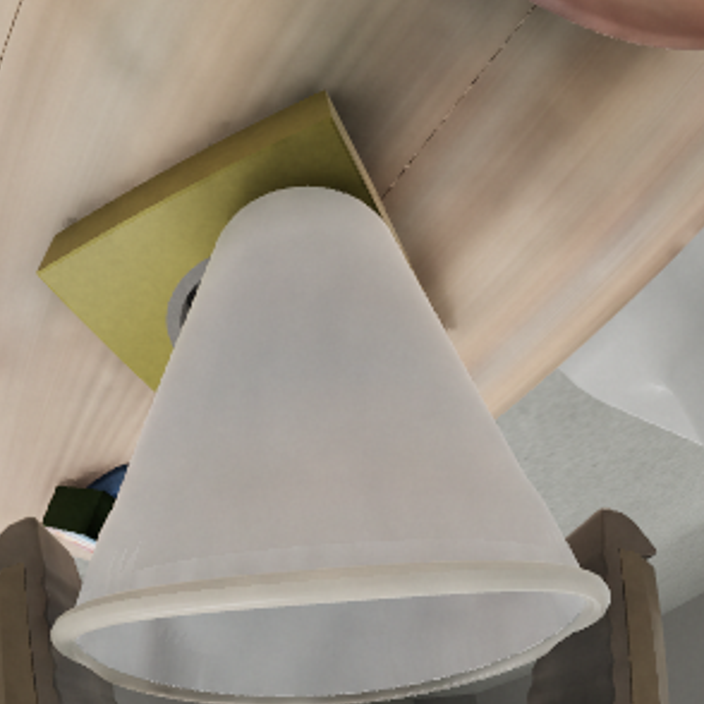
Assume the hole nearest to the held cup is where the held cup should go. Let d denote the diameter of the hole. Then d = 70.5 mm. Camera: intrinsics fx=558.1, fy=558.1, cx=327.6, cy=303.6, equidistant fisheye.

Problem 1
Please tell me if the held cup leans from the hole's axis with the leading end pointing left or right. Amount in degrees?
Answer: 1 deg right
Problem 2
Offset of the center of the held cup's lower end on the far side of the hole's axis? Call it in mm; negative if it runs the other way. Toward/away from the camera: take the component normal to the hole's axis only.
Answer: -34.7
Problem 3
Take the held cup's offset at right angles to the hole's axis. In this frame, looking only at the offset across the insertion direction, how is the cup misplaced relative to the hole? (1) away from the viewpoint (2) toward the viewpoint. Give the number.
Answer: 2
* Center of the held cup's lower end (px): (305, 264)
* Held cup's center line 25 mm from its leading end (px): (308, 314)
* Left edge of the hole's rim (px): (181, 333)
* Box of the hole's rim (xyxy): [181, 255, 361, 388]
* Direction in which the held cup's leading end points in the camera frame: [-0.08, -0.67, 0.74]
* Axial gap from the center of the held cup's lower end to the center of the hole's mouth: 5.6 mm
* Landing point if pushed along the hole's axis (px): (304, 254)
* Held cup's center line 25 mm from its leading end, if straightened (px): (309, 314)
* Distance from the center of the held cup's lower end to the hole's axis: 37.2 mm
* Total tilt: 1 deg
